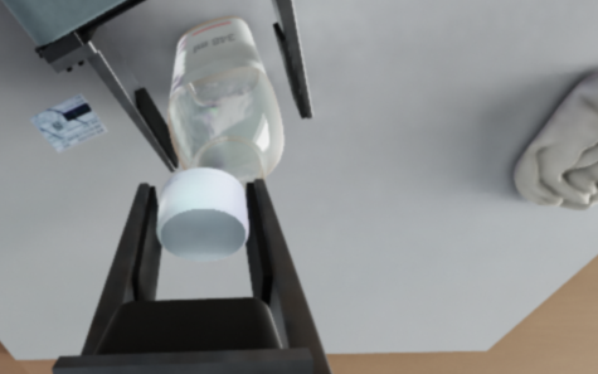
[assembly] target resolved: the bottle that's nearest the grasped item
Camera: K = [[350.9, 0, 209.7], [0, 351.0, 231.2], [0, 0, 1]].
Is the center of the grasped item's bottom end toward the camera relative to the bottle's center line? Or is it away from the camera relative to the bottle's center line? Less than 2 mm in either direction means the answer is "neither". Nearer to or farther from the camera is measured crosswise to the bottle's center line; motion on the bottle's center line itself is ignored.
toward
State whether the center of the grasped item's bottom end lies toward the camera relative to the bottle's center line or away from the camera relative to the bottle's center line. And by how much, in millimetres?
5.9 mm toward
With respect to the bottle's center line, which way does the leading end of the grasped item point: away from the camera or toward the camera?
toward
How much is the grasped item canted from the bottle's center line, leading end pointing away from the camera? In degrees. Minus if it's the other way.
-7
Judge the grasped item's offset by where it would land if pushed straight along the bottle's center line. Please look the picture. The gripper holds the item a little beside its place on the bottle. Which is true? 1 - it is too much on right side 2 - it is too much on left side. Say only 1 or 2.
2
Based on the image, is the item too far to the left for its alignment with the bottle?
Yes
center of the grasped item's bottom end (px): [202, 200]
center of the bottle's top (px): [231, 195]
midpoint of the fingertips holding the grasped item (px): [202, 210]
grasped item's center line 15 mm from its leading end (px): [203, 226]
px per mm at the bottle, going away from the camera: 1.7
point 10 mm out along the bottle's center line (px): [233, 209]
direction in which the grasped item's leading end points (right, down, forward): [-0.02, -0.78, 0.63]
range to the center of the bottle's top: 16.5 cm
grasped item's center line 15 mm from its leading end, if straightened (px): [203, 223]
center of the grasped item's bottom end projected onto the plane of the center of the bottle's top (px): [202, 187]
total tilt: 7°
